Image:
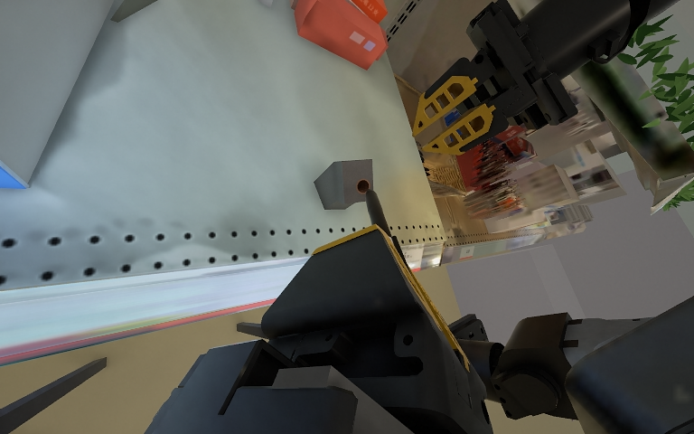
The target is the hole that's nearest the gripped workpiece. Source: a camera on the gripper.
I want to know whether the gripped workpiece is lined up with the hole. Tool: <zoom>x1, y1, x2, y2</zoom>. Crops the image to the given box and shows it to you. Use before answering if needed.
<zoom>320, 140, 420, 240</zoom>
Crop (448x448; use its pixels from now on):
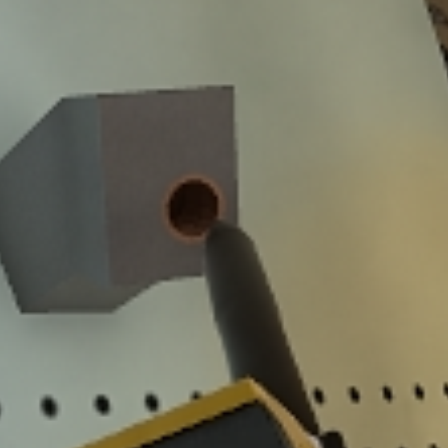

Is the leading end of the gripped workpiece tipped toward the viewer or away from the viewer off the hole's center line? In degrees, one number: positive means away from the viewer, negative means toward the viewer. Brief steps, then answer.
Leading end at (220, 225)
50 mm back along its center line: (250, 323)
If it were straight, that would be at (341, 256)
The difference has a component of 60.5 px toward the viewer
At about 5.09 px/mm, that's 60.5 / 5.09 = 11.9 mm
Its rear end leans asin(11.9 / 50) = 14° that way, so its leading end points away from the viewer
Final answer: 14

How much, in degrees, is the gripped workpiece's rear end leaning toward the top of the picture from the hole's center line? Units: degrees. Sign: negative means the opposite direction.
-17

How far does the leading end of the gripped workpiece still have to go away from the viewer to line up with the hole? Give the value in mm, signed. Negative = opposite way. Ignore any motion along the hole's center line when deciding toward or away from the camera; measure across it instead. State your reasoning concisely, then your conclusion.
Leading end at (220, 225), hole at (193, 208)
Gap along the axis ≈ 18.8 mm
Pushed straight in, it lands at (187, 217)
Its miss has a component of 4.1 px toward the viewer
Scale that way ≈ 3.91 px/mm
Offset = 4.1 / 3.91 = 1.0 mm
Final answer: 1.0

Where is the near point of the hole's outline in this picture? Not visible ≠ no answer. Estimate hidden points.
(168, 202)

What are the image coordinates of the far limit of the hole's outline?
(218, 214)

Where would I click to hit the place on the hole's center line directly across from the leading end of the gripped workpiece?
(227, 216)
